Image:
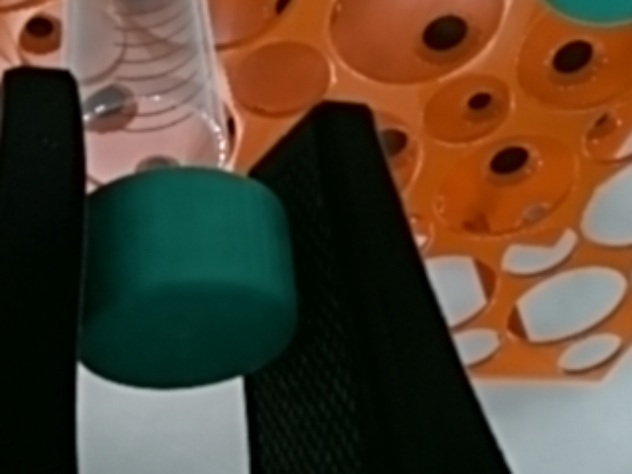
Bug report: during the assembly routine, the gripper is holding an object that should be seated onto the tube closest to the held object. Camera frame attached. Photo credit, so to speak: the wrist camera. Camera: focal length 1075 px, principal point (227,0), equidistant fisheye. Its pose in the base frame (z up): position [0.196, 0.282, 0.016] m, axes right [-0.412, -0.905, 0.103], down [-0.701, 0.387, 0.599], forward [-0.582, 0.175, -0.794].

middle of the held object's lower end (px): (171,236)
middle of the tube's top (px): (144,156)
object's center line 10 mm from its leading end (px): (183,329)
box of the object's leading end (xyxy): [55, 163, 286, 297]
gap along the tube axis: 9.1 mm
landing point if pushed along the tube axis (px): (165,165)
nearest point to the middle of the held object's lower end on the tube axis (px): (149,227)

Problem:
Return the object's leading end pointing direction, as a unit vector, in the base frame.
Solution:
[0.10, -0.01, -0.99]

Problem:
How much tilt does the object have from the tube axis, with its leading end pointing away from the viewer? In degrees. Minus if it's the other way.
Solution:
-6

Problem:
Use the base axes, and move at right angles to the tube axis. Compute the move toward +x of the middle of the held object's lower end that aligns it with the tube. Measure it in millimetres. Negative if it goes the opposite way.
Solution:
2.1

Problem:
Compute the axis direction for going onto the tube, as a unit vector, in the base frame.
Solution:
[0.00, 0.00, -1.00]

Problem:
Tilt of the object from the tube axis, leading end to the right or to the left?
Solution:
left

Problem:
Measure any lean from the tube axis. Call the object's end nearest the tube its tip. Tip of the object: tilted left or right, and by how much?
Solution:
Left by 2°

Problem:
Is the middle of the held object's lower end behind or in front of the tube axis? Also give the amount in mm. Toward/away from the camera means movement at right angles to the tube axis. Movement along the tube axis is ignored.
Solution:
behind, 1.5 mm

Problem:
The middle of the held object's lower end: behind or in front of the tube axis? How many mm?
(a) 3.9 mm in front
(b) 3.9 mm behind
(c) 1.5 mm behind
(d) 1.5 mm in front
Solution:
c
